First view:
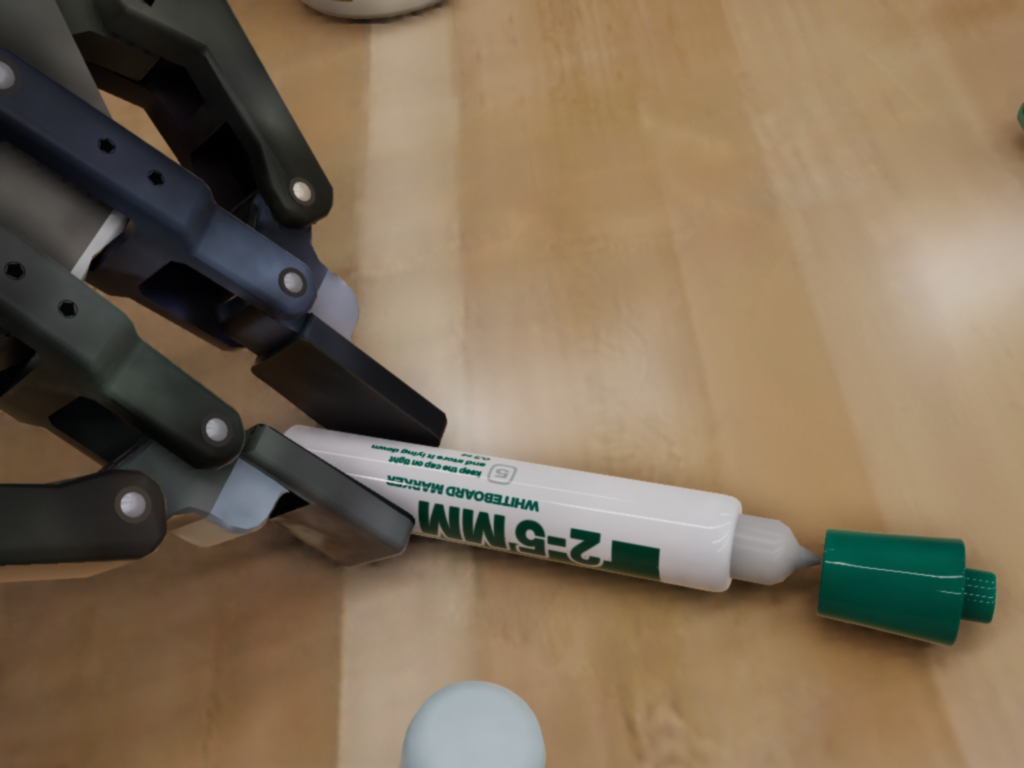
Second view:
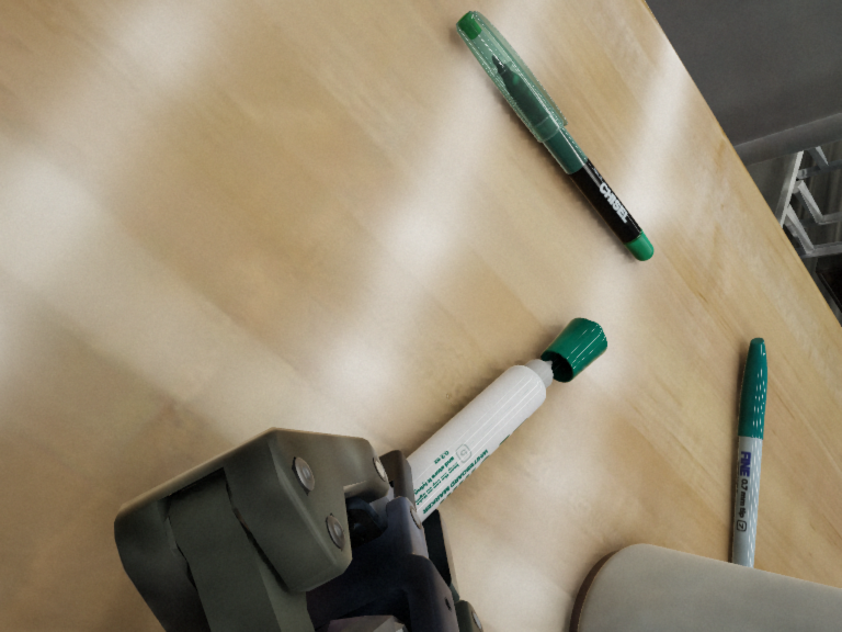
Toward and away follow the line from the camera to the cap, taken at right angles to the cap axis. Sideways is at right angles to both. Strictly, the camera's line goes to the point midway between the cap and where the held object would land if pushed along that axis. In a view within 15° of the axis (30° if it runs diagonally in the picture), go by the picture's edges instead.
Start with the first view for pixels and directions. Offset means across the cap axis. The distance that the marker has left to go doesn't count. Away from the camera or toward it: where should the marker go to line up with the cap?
Toward it

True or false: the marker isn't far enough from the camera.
False

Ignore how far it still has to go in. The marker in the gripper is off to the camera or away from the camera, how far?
Away from the camera, 2 mm.

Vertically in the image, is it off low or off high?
High
